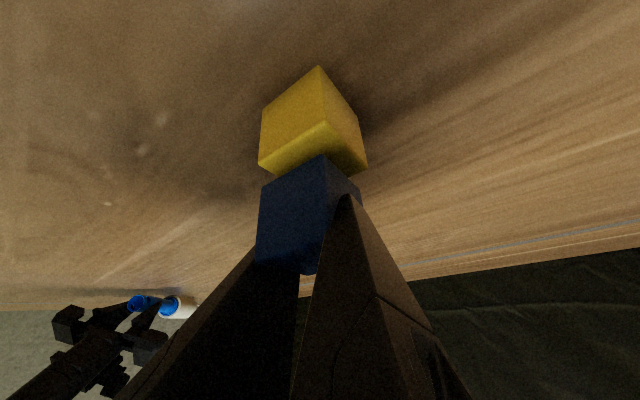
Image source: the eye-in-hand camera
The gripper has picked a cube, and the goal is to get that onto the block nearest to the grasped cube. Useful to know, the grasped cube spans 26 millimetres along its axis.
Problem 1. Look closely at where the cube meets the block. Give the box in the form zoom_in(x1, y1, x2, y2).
zoom_in(210, 110, 410, 310)
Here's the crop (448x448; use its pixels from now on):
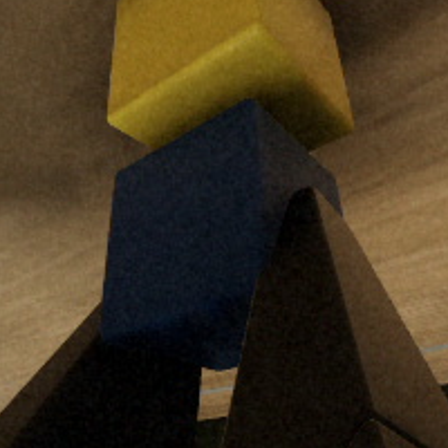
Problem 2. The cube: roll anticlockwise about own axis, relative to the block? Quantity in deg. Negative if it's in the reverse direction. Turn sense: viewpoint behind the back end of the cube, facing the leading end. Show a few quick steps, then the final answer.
Across its leading end, its midline runs from (168, 203) to (298, 139)
Matched to the block, that would run from (169, 203) to (298, 139)
So it's rolled about 0°
Final answer: 0
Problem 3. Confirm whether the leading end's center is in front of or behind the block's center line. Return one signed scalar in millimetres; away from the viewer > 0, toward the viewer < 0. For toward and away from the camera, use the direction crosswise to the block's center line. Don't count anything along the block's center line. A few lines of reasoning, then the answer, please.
Leading end at (228, 174), block at (236, 129)
Gap along the axis ≈ 4.4 mm
Pushed straight on, it lands at (227, 150)
Its miss has a component of 21.1 px away from the viewer
Scale that way ≈ 3.84 px/mm
Offset = 21.1 / 3.84 = 5.5 mm
Final answer: 5.5
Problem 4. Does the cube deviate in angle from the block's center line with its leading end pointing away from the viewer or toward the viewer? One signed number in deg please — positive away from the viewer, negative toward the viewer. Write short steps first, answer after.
Leading end at (228, 174)
20 mm back along its center line: (234, 296)
If it were straight, that would be at (235, 299)
The difference has a component of 2.7 px toward the viewer
At about 2.27 px/mm, that's 2.7 / 2.27 = 1.2 mm
Its back end leans asin(1.2 / 20) = 3° that way, so its leading end points away from the viewer
Final answer: 3
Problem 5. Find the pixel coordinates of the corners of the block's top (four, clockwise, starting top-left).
(102, 123), (258, 24), (358, 133), (222, 193)
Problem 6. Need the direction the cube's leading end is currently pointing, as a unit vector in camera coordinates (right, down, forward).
[-0.06, -0.84, 0.53]
